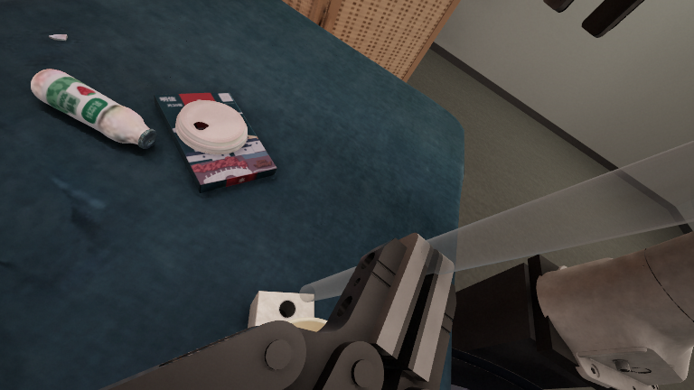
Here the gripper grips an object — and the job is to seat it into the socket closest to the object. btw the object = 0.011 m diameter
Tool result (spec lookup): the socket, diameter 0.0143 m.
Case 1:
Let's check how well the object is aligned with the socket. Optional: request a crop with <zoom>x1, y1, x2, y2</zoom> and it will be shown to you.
<zoom>240, 260, 340, 360</zoom>
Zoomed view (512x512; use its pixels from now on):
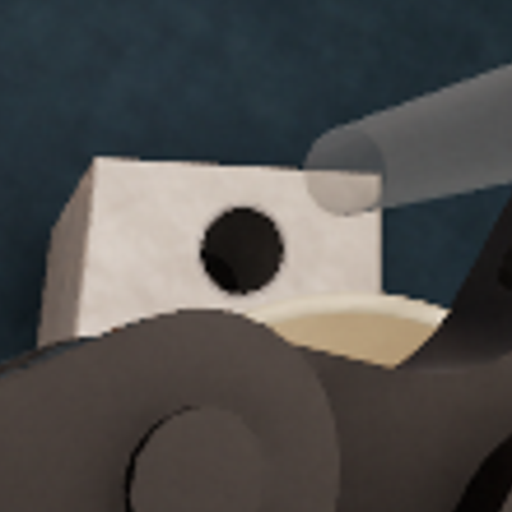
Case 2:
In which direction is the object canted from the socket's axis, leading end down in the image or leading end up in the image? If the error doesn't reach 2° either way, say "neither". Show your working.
Leading end at [345, 171]
30 mm back along its center line: [430, 146]
If it were straight, that would be at [425, 94]
The difference has a component of 49.7 px down in the image
At about 8.58 px/mm, that's 49.7 / 8.58 = 5.8 mm
Its rear end leans asin(5.8 / 30) = 11° that way, so its leading end points up in the image
=> Up
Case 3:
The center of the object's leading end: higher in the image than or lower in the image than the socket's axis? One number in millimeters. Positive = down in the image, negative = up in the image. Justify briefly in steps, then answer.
Leading end at [345, 171], socket at [242, 250]
Gap along the axis ≈ 71.3 mm
Pushed straight in, it lands at [213, 298]
Its miss has a component of 50.9 px down in the image
Scale that way ≈ 6.25 px/mm
Offset = 50.9 / 6.25 = 8.1 mm
=> +8.1
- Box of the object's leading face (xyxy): [303, 127, 385, 216]
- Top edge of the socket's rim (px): [247, 207]
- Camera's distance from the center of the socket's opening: 26.9 cm
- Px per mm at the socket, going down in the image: 6.1
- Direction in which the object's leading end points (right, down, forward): [-0.44, 0.38, 0.81]
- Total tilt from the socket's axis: 11°
